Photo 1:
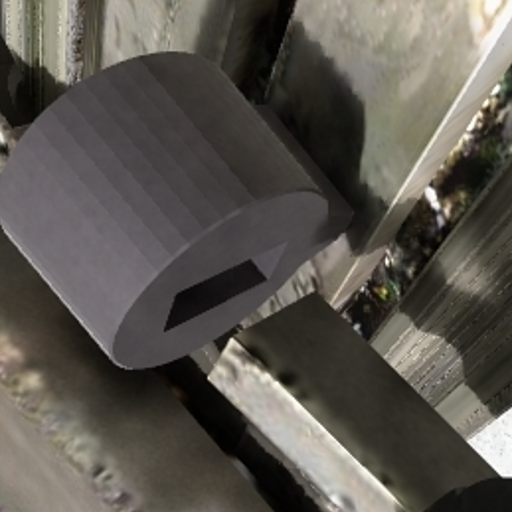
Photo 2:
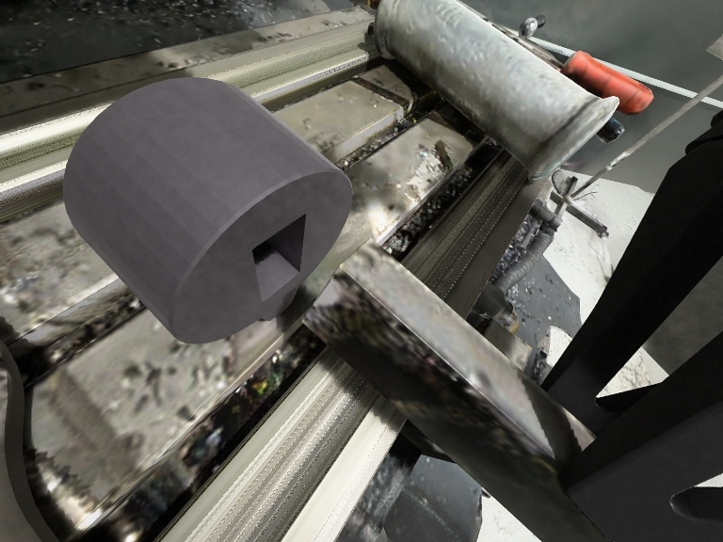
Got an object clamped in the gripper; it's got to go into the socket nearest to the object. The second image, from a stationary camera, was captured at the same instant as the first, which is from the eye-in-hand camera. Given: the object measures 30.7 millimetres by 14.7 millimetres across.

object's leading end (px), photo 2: (332, 282)
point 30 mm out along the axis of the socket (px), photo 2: (358, 335)
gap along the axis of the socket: 15.0 mm
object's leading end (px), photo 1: (263, 331)

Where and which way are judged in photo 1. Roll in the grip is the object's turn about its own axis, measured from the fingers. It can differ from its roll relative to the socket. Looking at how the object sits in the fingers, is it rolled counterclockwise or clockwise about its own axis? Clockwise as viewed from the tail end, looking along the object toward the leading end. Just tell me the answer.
counterclockwise
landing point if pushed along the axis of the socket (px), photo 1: (220, 279)
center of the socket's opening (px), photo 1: (227, 285)

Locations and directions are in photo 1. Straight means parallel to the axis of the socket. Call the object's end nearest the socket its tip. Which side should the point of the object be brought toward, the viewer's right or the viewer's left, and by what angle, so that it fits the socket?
The viewer's right, 6°

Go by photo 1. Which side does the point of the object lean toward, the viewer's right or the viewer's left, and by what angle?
The viewer's left, 6°
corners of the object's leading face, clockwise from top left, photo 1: (230, 335), (315, 288), (289, 328), (205, 378)

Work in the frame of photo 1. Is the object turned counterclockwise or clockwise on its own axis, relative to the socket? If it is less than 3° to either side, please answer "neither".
clockwise

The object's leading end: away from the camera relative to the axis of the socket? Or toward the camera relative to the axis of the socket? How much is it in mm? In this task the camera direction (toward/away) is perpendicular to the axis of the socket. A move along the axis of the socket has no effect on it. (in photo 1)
toward, 6.0 mm

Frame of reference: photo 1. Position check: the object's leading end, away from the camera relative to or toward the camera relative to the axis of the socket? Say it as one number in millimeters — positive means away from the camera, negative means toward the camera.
-6.0
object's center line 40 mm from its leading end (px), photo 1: (389, 457)
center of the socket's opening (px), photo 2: (281, 263)
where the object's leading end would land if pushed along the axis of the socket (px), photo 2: (294, 247)
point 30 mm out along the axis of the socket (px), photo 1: (309, 385)
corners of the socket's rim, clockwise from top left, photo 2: (251, 249), (306, 213), (299, 272), (262, 303)
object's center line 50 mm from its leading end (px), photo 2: (471, 406)
